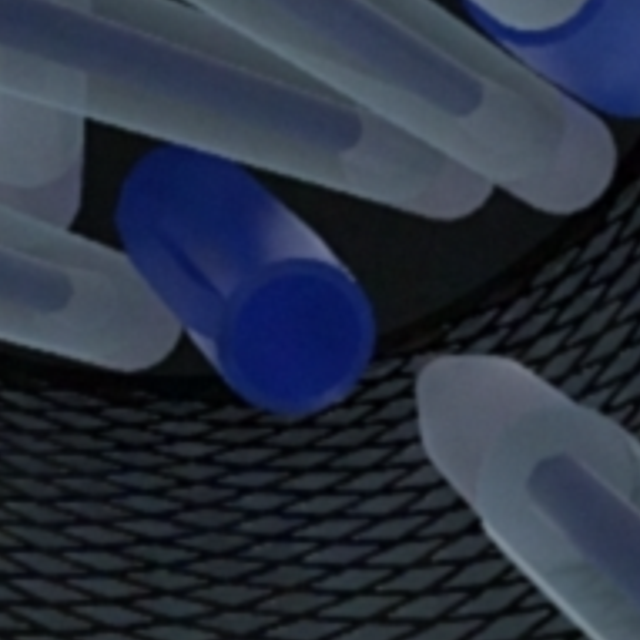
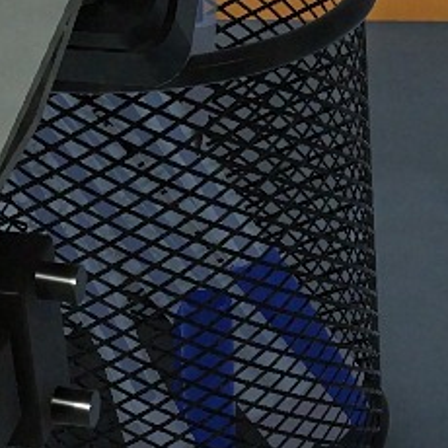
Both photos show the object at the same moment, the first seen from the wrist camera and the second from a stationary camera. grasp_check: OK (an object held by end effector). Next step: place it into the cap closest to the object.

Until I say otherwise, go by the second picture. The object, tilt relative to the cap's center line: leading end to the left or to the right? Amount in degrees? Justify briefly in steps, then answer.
Leading end at (198, 154)
20 mm back along its center line: (195, 47)
If it were straight, that would be at (193, 48)
The difference has a component of 2.1 px to the right
At about 5.79 px/mm, that's 2.1 / 5.79 = 0.4 mm
Its rear end leans asin(0.4 / 20) = 1° that way, so its leading end points to the left
Final answer: Left, 1°
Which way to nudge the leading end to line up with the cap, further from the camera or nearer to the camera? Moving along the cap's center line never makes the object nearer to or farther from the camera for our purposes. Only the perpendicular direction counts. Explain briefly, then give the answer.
The second picture: leading end at (198, 154), cap at (206, 300)
The first picture: leading end at (416, 360), cap at (296, 337)
Let g be the gap along the axis, d the offset away from the second picture's camera, and s the offset to the right in the second picture
s ≈ -0.4 mm
In the second picture it looks 25.7 mm out along the axis: 0.88 g + 0.47 d = 25.7
In the first picture it looks 4.0 mm across the axis (right is positive): 0.79 d + 0.61 s = 4.0
Solving: g = 26.3 mm, d = 5.4 mm
Final answer: Nearer
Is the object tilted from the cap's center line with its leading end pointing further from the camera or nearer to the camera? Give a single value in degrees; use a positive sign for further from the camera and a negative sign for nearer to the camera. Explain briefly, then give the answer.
If it were straight, the object would be seen about 66° from end-on
It's seen about 67° from end-on
Its rear end leans 67 - 66 = 1° further from the camera, so its leading end points nearer to the camera
Final answer: -1
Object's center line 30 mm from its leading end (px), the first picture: (591, 515)
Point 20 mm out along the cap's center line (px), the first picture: (371, 429)
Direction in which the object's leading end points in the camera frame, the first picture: [-0.31, -0.21, 0.93]
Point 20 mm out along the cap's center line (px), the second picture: (202, 200)
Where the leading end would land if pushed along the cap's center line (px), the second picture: (203, 286)
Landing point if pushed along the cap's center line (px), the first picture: (312, 246)
